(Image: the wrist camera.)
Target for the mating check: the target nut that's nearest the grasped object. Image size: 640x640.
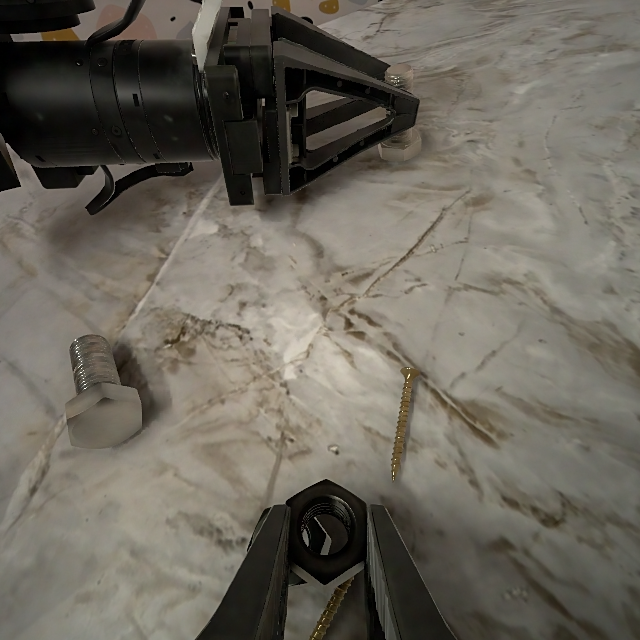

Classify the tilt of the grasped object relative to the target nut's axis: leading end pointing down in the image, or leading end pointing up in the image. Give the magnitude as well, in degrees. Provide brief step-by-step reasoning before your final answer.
Leading end at (325, 540)
10 mm back along its center line: (325, 528)
If it were straight, that would be at (319, 534)
The difference has a component of 6.3 px up in the image
At about 4.59 px/mm, that's 6.3 / 4.59 = 1.4 mm
Its rear end leans asin(1.4 / 10) = 8° that way, so its leading end points down in the image
Answer: down, 8 degrees
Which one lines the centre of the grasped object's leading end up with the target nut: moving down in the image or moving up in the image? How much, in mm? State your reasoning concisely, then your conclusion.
Leading end at (325, 540), target nut at (285, 543)
Gap along the axis ≈ 6.6 mm
Pushed straight on, it lands at (328, 543)
Its miss has a component of 1.4 px down in the image
Scale that way ≈ 4.08 px/mm
Offset = 1.4 / 4.08 = 0.3 mm
Answer: up, 0.3 mm
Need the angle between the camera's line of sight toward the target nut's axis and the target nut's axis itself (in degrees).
16 degrees
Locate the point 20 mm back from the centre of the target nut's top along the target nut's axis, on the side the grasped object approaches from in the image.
(265, 532)
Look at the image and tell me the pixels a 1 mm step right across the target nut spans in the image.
3.4
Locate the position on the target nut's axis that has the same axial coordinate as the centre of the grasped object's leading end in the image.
(279, 539)
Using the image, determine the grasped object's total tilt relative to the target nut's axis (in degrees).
12 degrees
